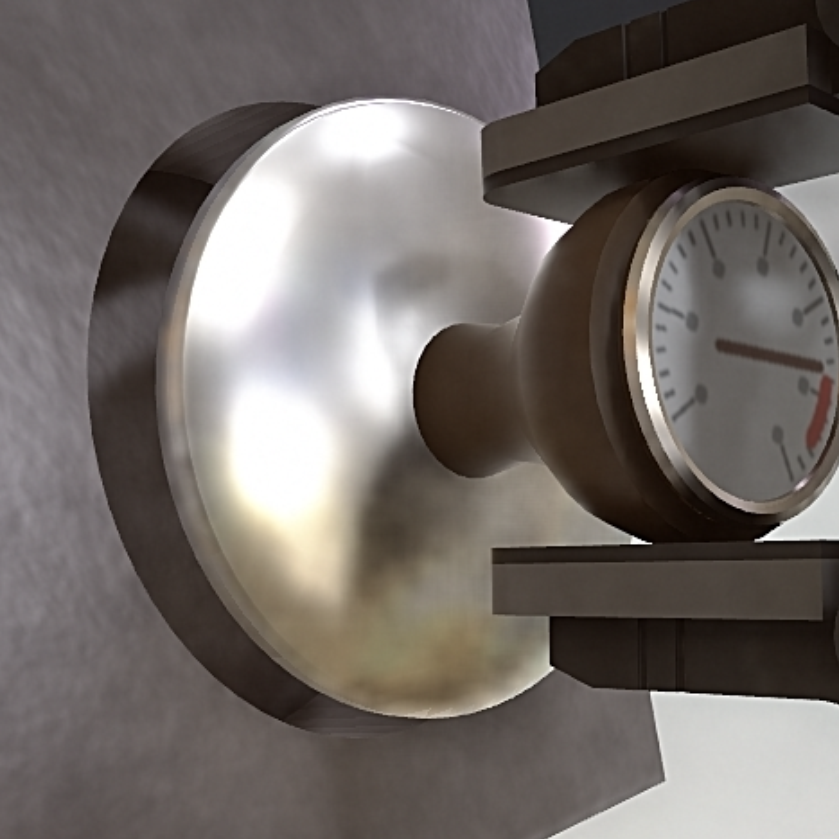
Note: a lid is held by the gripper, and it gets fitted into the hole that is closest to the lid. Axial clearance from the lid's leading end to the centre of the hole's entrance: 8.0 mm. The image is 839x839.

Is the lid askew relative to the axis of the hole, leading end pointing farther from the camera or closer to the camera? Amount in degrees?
8.1° farther
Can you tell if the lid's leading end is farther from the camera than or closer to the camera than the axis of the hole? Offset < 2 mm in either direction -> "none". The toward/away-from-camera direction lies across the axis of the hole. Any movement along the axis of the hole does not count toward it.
farther
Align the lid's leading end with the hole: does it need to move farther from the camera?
no
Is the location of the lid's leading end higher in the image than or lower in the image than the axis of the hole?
lower
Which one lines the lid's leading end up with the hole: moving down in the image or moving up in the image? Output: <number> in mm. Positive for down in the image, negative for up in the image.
-1
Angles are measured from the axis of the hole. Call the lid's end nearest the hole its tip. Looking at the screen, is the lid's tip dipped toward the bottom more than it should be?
No
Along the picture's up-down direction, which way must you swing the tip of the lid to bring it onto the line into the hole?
Downward
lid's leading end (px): (423, 409)
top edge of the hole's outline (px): (279, 101)
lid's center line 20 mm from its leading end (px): (542, 388)
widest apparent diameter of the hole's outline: 643 px
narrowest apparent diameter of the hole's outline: 449 px
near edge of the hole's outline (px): (100, 475)
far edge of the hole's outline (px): (538, 375)
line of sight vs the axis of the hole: 46.2°
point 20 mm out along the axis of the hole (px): (479, 388)
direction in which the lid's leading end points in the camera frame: [-0.61, 0.04, 0.79]
